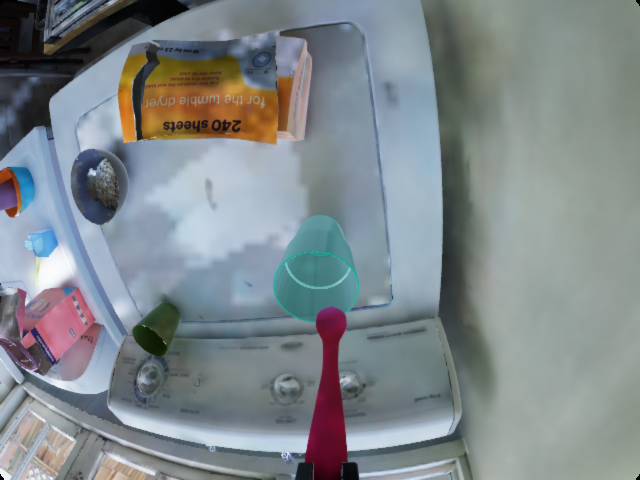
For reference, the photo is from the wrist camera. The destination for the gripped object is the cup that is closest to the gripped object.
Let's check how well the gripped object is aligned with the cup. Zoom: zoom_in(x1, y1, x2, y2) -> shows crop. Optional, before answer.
zoom_in(200, 200, 420, 420)
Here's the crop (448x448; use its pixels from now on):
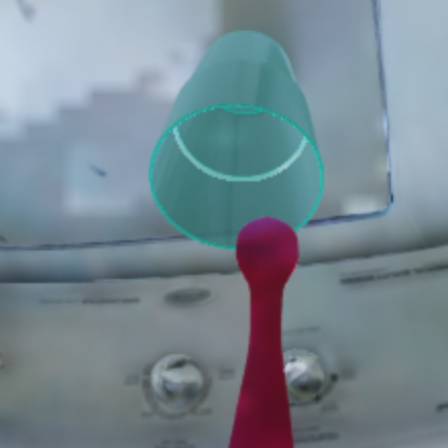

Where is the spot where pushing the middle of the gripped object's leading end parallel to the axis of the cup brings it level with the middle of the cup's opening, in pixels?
(268, 177)

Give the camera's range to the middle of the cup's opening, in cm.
27.2 cm

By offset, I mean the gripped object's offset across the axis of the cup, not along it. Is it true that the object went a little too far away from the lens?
No

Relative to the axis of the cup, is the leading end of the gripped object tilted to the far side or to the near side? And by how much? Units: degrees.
Far side, 5°

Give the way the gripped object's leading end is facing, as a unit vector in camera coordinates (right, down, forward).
[0.05, -0.32, 0.95]

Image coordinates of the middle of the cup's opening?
(236, 183)

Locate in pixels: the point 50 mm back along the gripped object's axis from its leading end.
(265, 292)

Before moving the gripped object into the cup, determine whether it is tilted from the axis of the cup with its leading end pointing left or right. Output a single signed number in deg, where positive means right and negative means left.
1

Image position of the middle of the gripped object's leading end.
(268, 218)

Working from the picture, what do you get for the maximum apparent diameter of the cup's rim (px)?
169 px

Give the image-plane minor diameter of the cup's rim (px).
139 px
